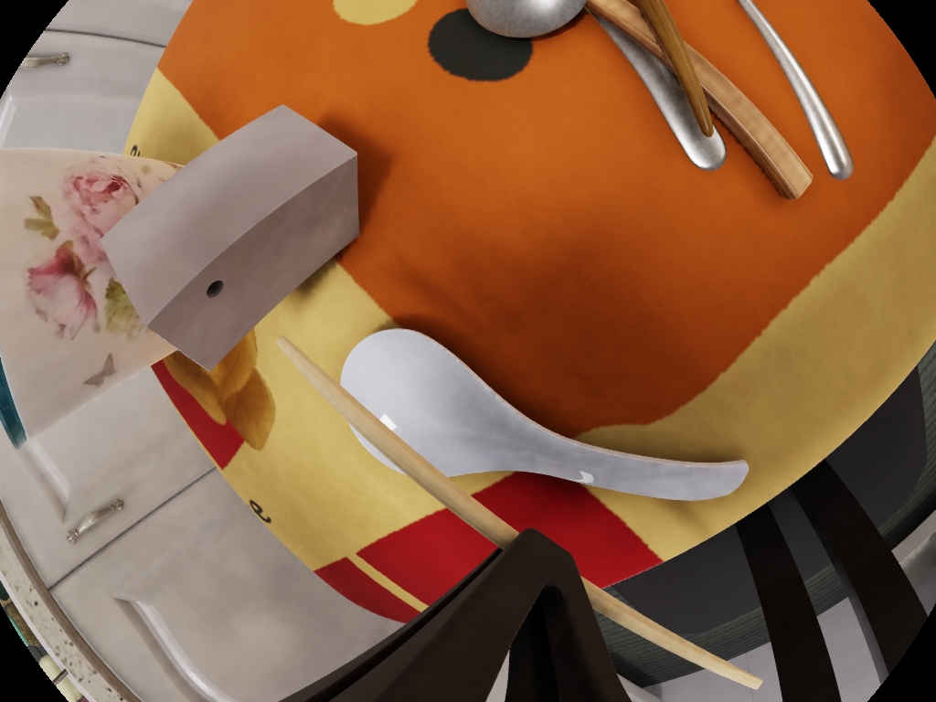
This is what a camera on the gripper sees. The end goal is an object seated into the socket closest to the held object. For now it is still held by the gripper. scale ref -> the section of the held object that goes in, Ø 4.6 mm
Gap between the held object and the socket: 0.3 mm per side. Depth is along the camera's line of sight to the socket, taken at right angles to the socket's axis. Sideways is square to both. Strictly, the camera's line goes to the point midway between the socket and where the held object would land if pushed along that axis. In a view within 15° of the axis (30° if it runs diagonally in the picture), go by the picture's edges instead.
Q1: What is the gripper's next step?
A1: Move the object 4 mm toward the bottom of the picture and 2 mm nearer to the camera. Then push it straight in.

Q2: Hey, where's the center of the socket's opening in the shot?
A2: (215, 289)

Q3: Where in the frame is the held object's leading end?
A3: (279, 338)

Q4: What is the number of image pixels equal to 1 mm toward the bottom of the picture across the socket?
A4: 4.0

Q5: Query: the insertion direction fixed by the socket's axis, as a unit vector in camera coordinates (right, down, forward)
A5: [-0.76, -0.65, 0.04]

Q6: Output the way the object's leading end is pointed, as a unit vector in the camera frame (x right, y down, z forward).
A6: [-0.76, -0.65, 0.04]

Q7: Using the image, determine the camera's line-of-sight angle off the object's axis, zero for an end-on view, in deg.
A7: 64.6 deg

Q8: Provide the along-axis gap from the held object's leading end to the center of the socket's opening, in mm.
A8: 22 mm

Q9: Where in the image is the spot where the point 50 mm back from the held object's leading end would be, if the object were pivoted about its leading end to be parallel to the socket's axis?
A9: (442, 489)

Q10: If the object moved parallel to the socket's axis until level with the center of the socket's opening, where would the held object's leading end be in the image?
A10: (229, 283)
